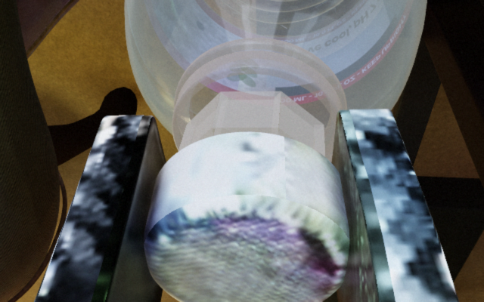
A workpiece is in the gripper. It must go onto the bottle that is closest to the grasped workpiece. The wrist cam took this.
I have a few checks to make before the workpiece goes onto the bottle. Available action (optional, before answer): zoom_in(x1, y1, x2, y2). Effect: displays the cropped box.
zoom_in(120, 12, 410, 302)
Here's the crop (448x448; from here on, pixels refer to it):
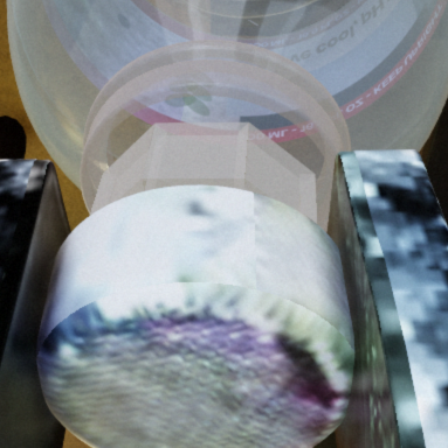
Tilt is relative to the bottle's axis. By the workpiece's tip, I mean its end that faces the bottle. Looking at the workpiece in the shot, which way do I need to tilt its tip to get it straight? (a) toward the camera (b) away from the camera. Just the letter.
a
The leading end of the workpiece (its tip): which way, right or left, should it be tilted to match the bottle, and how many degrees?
Right, 4.1°
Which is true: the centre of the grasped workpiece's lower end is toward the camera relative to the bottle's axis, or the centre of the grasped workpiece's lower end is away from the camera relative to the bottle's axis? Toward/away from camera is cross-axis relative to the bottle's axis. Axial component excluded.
Away
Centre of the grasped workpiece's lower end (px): (199, 296)
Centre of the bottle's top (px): (202, 263)
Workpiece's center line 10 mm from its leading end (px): (196, 392)
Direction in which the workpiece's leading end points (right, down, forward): [0.03, -0.67, 0.74]
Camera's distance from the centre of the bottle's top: 6.1 cm
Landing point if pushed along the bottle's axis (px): (201, 282)
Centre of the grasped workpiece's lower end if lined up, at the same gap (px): (200, 277)
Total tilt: 4.4 degrees
